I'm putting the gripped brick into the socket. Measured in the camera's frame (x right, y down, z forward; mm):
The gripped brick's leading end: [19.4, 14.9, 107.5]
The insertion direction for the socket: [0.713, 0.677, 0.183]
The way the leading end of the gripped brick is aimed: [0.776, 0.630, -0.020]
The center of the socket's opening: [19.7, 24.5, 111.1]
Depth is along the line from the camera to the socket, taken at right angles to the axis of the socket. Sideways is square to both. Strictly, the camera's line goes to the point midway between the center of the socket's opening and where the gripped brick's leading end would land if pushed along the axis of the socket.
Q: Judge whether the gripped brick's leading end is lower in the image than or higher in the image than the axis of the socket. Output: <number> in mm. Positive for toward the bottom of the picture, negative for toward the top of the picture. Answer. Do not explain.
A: -6.8
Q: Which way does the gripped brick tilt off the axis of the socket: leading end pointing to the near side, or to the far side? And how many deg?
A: Near side, 12 degrees
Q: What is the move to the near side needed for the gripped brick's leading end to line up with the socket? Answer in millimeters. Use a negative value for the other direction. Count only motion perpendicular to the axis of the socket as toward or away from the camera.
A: -2.4
